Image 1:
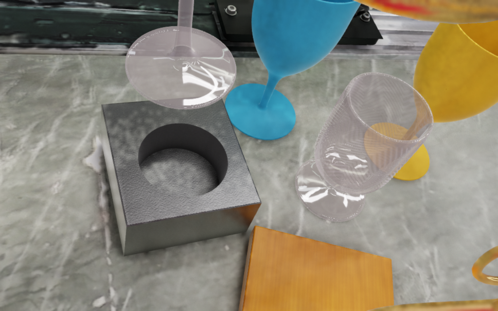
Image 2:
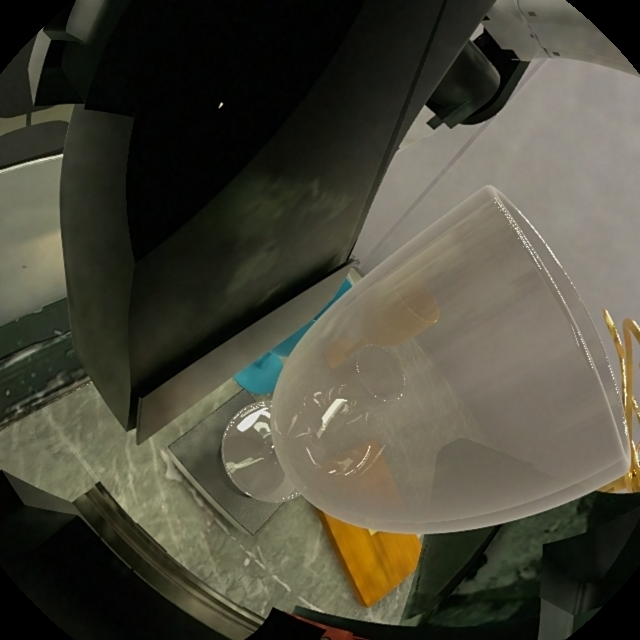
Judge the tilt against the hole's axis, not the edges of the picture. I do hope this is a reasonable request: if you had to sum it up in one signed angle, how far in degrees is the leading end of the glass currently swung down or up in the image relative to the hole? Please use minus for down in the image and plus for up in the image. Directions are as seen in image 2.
+3.0°
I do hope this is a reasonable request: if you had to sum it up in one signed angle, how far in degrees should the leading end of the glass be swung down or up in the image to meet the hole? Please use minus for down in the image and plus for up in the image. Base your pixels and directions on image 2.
-3.0°
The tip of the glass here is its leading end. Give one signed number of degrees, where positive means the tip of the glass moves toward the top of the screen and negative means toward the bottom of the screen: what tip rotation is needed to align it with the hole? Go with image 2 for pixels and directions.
-3.0
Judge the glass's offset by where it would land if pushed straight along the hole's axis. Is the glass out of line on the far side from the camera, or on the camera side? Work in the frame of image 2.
On the camera side, 14.1 mm.
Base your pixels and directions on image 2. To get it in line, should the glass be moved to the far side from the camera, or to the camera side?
To the far side from the camera, 14.1 mm.
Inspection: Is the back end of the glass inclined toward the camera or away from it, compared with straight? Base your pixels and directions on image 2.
The back end is inclined 4.3° toward the camera.
